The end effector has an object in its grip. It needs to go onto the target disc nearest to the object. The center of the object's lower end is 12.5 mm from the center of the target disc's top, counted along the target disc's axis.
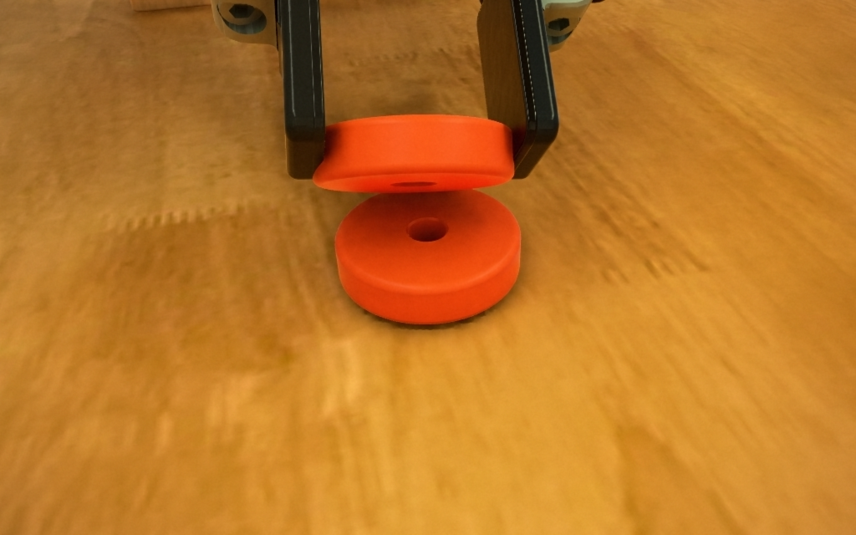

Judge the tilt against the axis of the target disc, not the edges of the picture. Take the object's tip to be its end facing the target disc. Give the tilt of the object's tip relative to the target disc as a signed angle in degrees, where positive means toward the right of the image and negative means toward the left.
-2°

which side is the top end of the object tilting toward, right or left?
right

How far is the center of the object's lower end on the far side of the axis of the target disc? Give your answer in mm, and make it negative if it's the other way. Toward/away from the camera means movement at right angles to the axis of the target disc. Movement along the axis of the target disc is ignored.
-3.0

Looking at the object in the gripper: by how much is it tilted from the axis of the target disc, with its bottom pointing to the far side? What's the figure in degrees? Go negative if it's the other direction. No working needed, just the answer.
-37

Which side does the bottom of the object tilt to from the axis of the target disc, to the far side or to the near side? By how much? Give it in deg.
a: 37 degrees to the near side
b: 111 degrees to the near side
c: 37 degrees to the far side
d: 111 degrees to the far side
a

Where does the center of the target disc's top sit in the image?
[427, 229]

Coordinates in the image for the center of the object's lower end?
[413, 184]

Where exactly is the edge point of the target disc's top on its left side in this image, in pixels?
[333, 234]

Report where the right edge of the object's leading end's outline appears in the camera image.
[513, 181]

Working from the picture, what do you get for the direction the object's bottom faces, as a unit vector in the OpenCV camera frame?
[0.03, 1.00, 0.02]

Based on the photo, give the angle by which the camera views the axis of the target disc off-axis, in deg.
55

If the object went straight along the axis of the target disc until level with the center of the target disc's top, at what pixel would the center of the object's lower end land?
[417, 238]

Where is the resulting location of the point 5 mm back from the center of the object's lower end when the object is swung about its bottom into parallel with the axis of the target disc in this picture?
[412, 160]
